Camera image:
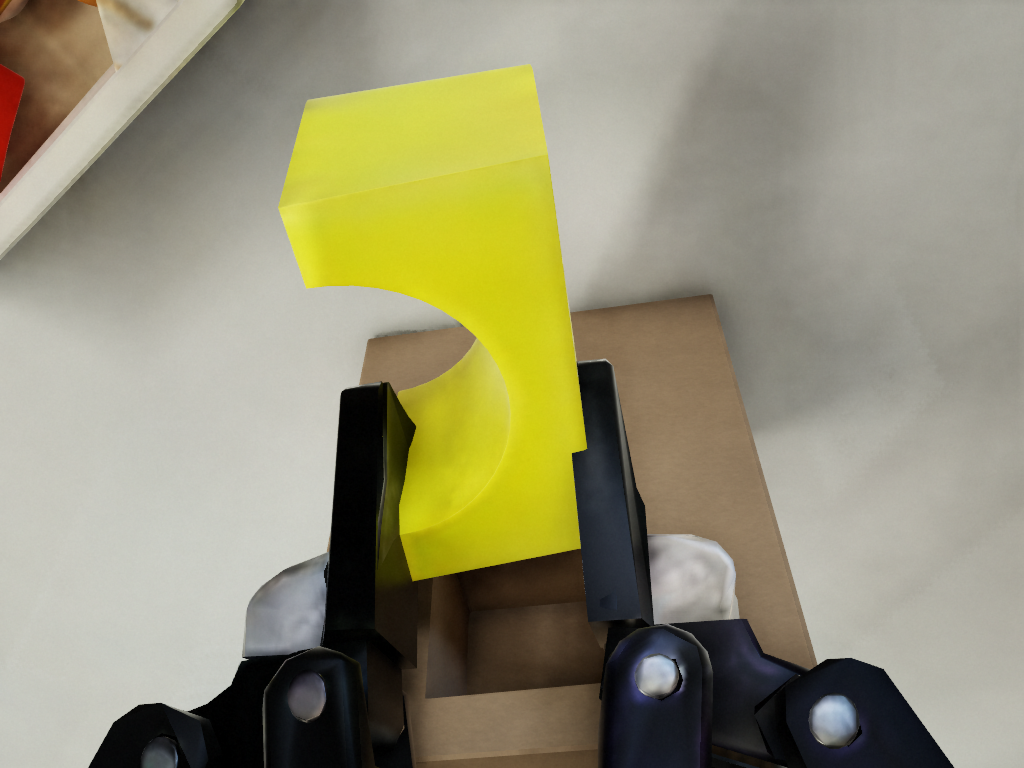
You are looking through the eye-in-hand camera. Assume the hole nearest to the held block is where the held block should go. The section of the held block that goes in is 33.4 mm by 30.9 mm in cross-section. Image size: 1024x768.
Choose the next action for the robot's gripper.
Swing the held block's tail end 4.5° towards the camera, pivoting on its leading end. Turn it 6.0° clockwise, as seen from its tail end. Shift the held block 2 mm left and 9 mm towards the camera. Then slide it straight in.
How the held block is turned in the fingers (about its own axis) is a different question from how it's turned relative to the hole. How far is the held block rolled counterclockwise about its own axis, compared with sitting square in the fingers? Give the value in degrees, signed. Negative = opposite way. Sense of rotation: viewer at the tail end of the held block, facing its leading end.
6.3
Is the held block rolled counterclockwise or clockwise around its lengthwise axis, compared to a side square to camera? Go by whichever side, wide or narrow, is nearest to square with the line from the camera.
clockwise
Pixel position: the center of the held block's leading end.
[504, 485]
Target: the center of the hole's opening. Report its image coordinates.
[521, 595]
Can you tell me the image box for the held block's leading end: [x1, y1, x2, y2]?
[411, 407, 598, 581]
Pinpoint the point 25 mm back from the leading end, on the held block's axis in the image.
[477, 363]
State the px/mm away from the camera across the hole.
5.0
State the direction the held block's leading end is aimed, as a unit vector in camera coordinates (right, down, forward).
[0.15, 0.78, 0.61]
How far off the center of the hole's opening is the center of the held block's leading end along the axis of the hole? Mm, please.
18 mm
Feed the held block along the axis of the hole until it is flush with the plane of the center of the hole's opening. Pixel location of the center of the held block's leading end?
[521, 550]
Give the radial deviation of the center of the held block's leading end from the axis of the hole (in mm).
9
